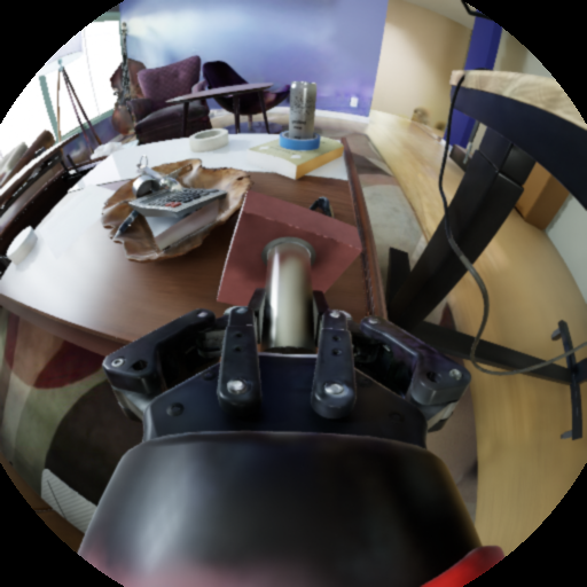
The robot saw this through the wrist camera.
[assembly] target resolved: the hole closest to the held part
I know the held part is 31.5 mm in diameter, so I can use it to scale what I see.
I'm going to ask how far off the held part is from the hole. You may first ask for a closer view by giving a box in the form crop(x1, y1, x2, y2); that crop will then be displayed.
crop(190, 210, 370, 390)
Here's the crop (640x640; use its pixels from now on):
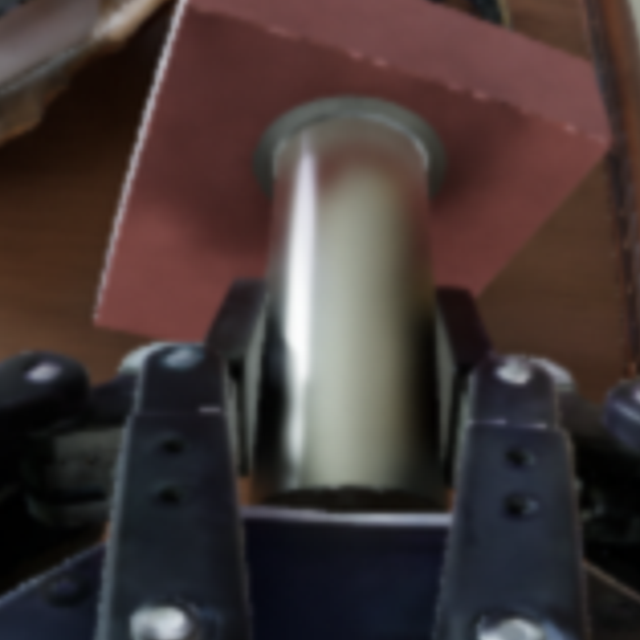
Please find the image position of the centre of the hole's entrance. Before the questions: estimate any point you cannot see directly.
(350, 168)
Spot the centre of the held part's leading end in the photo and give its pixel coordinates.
(351, 174)
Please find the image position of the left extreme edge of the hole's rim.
(272, 169)
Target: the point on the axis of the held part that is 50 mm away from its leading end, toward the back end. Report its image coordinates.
(349, 378)
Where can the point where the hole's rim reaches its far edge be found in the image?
(350, 218)
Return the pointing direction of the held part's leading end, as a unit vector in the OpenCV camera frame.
[-0.01, -0.80, 0.60]
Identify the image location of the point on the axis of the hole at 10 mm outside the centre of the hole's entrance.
(350, 203)
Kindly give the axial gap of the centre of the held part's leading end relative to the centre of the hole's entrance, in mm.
2 mm
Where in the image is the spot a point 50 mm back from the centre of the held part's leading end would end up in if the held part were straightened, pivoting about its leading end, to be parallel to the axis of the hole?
(351, 384)
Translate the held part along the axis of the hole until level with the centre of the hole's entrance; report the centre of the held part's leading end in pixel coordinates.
(351, 167)
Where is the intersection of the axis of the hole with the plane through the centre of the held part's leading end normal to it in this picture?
(350, 174)
